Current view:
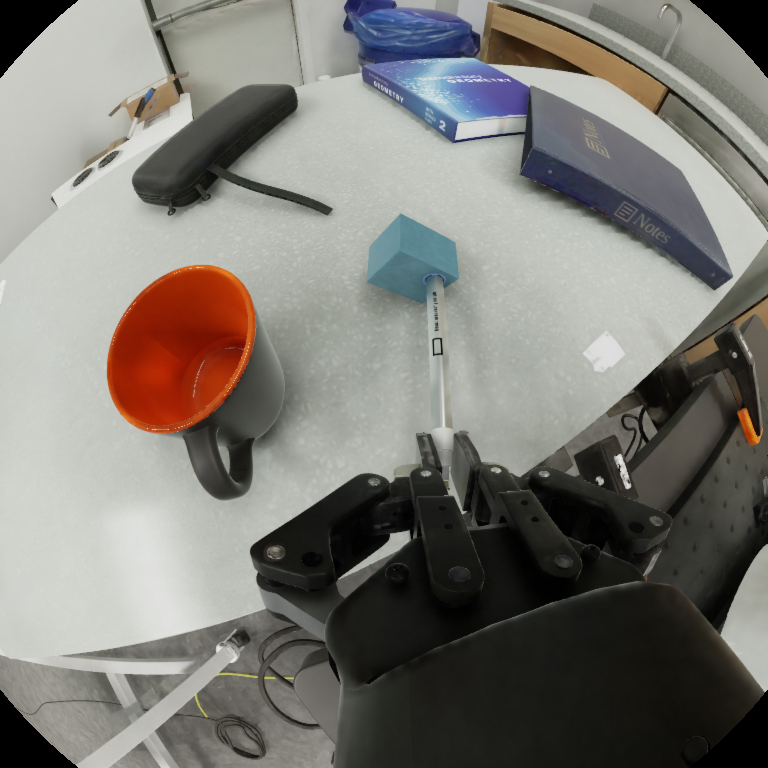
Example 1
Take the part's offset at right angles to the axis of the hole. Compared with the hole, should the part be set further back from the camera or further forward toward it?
Further back
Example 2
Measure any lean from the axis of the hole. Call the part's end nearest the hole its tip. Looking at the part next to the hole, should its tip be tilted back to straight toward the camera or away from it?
Its tip should be tilted back toward the camera.
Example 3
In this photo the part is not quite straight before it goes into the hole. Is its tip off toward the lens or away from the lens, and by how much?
Away from the lens, 7°
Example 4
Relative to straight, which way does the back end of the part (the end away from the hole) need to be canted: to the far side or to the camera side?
Far side
